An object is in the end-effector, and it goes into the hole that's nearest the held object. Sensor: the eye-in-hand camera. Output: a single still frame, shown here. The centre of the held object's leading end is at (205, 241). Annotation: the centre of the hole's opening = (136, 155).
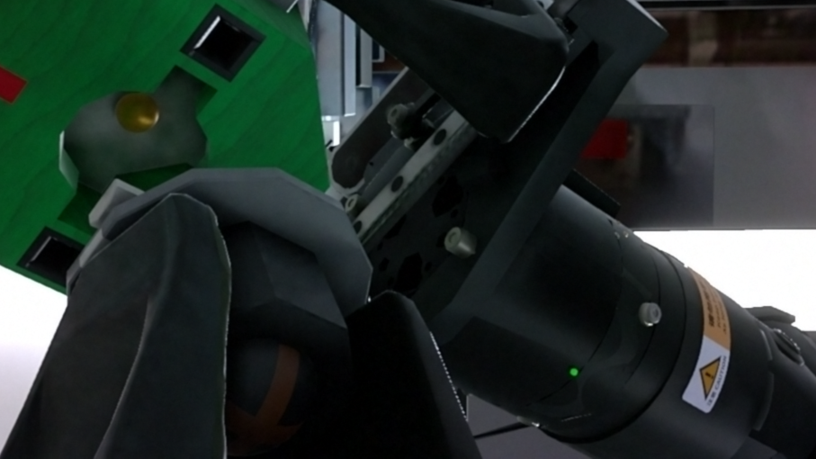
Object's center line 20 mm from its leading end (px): (230, 329)
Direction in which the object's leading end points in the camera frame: [-0.27, -0.47, 0.84]
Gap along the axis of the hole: 30 mm
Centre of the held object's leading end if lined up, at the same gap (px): (131, 264)
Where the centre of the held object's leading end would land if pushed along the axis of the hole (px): (198, 136)
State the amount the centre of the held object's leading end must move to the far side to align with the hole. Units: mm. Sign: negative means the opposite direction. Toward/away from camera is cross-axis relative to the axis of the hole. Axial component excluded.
4
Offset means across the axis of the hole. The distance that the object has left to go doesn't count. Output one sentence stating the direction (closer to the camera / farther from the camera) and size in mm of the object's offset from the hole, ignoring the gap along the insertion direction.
The object is 4 mm closer to the camera.
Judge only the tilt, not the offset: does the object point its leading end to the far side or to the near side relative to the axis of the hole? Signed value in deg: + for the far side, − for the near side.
2.5
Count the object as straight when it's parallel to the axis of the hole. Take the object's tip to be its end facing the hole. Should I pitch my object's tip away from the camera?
No.
